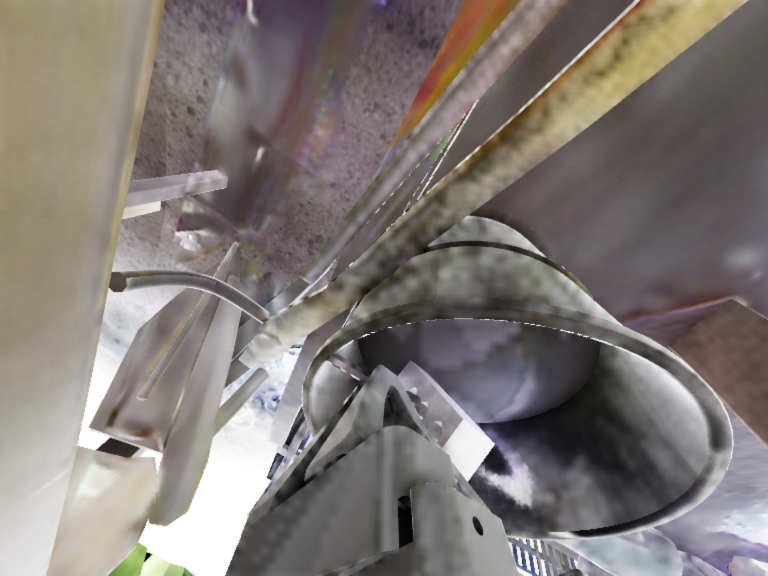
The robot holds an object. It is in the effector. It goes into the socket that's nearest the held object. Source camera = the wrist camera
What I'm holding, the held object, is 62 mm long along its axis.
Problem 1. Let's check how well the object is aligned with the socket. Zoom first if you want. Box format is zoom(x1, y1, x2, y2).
zoom(360, 360, 460, 460)
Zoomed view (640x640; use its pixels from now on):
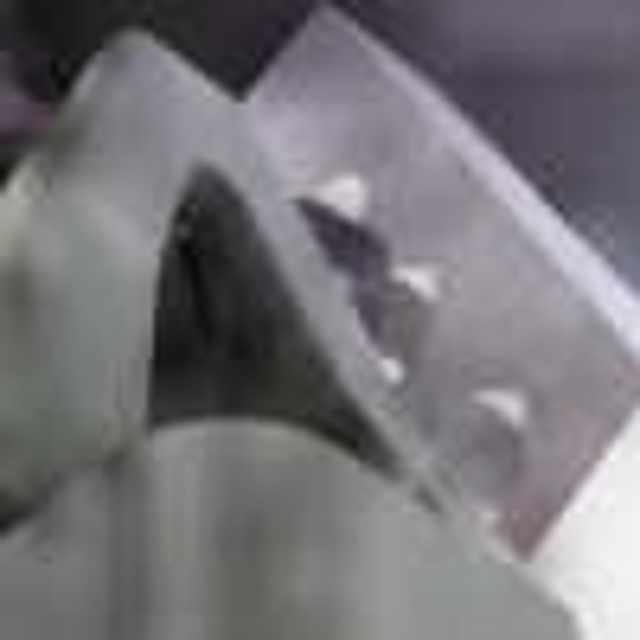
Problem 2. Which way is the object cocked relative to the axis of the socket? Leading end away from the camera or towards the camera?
Away
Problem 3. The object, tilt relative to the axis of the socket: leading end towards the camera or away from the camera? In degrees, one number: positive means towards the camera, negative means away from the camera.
-11
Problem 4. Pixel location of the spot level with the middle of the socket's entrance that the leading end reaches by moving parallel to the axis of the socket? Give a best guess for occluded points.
[425, 355]
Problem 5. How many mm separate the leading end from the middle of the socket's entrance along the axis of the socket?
9.5 mm
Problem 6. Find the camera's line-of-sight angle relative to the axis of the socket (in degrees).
60 degrees
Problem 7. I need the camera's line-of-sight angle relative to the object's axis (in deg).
51 degrees
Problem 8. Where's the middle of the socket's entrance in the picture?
[388, 328]
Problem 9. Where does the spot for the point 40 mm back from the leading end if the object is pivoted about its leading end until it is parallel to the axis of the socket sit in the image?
[13, 37]
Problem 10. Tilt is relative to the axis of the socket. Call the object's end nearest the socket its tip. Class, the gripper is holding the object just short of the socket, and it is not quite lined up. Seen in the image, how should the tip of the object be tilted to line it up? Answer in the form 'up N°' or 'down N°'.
down 6°
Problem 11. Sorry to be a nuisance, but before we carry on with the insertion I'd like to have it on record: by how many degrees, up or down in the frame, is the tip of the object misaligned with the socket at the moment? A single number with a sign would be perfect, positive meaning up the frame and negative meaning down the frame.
+6°
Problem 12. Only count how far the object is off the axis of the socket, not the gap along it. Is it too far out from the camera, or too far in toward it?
Too far in toward the camera, 8.0 mm.
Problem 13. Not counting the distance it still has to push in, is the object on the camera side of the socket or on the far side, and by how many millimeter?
On the camera side, 8.0 mm.
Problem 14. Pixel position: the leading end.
[349, 296]
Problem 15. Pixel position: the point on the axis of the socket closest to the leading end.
[315, 272]
